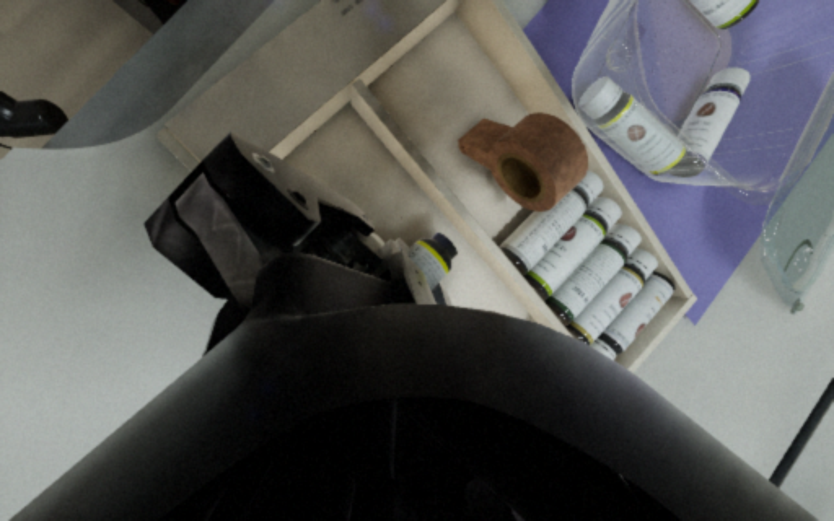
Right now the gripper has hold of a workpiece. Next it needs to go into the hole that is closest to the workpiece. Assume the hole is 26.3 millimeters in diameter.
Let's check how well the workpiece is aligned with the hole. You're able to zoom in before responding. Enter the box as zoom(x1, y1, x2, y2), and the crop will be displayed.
zoom(370, 120, 560, 310)
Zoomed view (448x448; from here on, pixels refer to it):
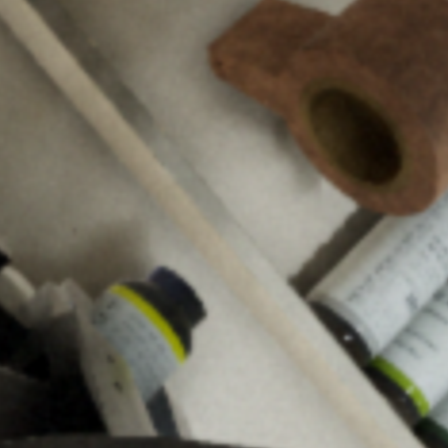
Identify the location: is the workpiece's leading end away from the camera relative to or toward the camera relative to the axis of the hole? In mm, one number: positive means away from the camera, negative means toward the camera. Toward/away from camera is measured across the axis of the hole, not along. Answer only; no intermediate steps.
9.3
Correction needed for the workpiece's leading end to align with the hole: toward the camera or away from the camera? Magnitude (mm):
Toward, 9.3 mm
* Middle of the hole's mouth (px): [352, 137]
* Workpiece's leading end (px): [180, 292]
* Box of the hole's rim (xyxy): [308, 87, 401, 184]
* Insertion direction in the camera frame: [0.74, -0.66, 0.12]
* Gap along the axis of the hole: 51.1 mm
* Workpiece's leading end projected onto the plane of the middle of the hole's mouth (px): [336, 151]
